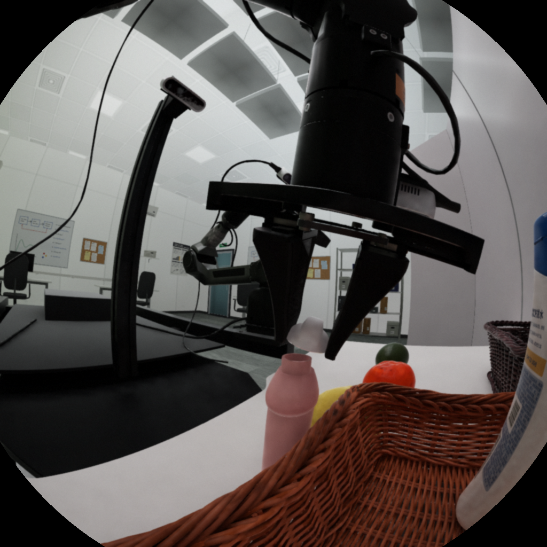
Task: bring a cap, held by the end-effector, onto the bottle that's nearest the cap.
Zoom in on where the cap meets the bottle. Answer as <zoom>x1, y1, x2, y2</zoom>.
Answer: <zoom>250, 290, 350, 390</zoom>
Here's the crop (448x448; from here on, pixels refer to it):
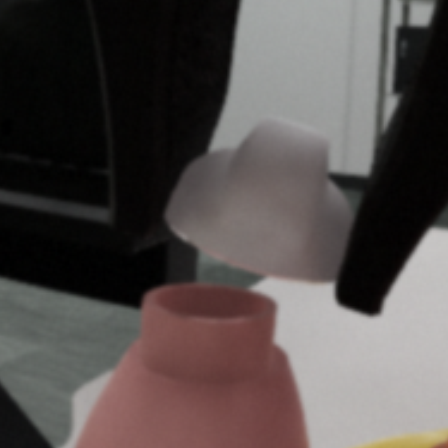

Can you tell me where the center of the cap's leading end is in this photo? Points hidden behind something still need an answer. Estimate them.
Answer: [251, 247]

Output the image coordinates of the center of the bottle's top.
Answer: [210, 301]

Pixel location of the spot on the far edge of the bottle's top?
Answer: [212, 283]

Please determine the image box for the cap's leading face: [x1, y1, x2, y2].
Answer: [161, 210, 341, 287]

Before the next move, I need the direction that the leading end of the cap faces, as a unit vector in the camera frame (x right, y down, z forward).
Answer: [-0.32, 0.95, -0.02]

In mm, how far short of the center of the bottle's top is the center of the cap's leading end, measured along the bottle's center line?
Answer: 7 mm

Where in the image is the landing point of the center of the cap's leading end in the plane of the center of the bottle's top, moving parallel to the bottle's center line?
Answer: [248, 289]

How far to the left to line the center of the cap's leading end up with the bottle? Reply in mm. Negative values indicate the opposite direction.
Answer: +5

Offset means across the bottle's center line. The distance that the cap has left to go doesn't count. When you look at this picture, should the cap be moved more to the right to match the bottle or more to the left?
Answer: left

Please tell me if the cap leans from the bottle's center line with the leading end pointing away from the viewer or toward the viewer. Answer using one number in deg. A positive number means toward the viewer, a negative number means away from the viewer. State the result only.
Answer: -1

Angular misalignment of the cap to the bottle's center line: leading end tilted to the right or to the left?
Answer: Left

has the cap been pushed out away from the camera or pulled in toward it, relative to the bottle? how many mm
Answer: pushed out away from the camera, 7 mm

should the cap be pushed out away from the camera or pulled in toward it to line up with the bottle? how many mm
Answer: pulled in toward the camera, 7 mm

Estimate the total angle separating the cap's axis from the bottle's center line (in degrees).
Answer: 16 degrees
